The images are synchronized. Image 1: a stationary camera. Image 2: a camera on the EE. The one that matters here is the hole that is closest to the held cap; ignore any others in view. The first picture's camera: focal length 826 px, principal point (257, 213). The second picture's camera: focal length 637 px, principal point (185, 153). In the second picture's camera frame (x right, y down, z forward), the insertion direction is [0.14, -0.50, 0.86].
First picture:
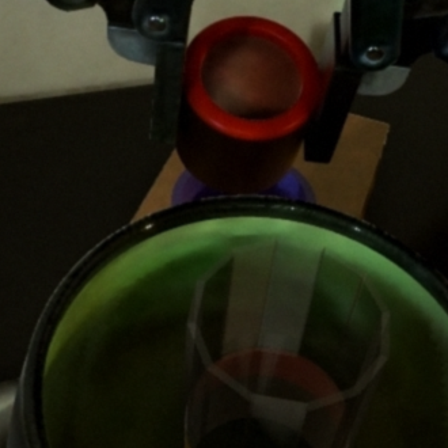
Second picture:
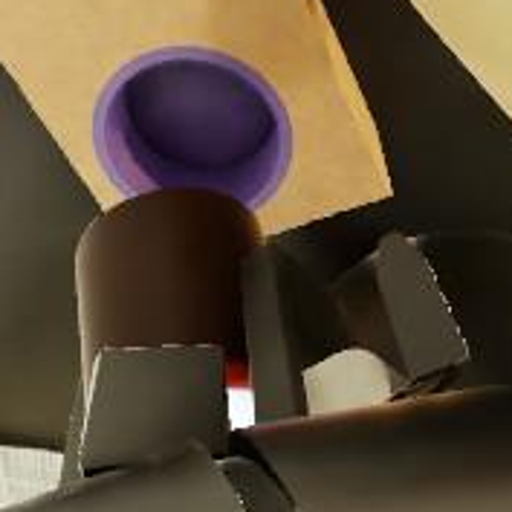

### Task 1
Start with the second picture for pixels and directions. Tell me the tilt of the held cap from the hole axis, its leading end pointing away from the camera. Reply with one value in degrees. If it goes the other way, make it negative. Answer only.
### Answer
-7

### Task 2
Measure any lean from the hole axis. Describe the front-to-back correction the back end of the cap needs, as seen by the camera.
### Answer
Leaning toward the camera

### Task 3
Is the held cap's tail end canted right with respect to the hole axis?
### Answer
Yes

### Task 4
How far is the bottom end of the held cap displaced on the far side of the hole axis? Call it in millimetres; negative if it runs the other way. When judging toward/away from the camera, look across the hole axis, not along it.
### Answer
+7

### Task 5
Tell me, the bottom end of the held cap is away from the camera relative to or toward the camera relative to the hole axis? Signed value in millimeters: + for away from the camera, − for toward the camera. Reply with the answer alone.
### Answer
+7
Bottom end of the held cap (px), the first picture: (236, 136)
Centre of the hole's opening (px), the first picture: (244, 200)
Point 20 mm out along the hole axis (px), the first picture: (249, 157)
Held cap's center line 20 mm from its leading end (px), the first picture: (246, 103)
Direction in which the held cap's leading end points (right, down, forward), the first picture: [-0.15, 0.38, 0.91]
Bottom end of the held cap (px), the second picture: (171, 254)
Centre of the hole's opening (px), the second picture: (190, 143)
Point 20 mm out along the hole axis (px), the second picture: (177, 187)
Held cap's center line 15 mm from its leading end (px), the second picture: (182, 315)
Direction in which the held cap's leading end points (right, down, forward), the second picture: [-0.16, -0.65, 0.74]
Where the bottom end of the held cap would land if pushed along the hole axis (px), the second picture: (192, 169)
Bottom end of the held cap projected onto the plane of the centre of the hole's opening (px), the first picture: (229, 211)
